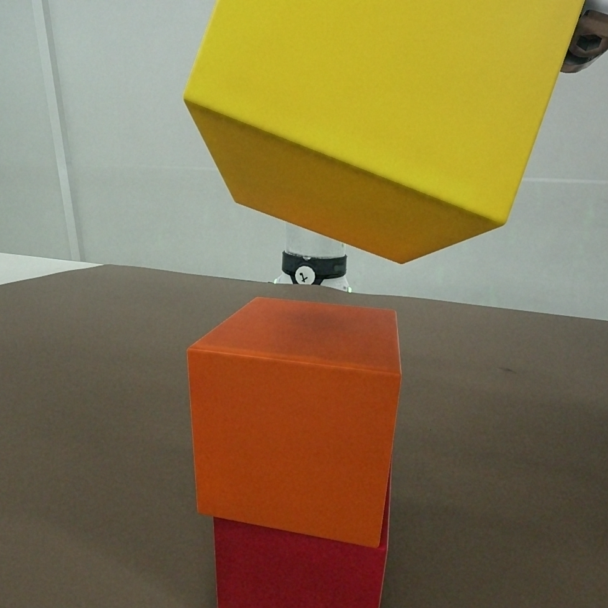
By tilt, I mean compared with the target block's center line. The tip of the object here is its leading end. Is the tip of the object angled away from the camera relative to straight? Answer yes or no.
no

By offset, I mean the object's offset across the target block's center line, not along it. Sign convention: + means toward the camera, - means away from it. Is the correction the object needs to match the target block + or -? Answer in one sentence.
The correction is -.

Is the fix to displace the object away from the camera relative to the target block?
Yes

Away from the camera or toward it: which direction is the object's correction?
Away from the camera.

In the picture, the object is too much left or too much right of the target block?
Too much right

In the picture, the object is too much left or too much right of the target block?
Too much right

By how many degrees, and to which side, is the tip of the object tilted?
16° to the left
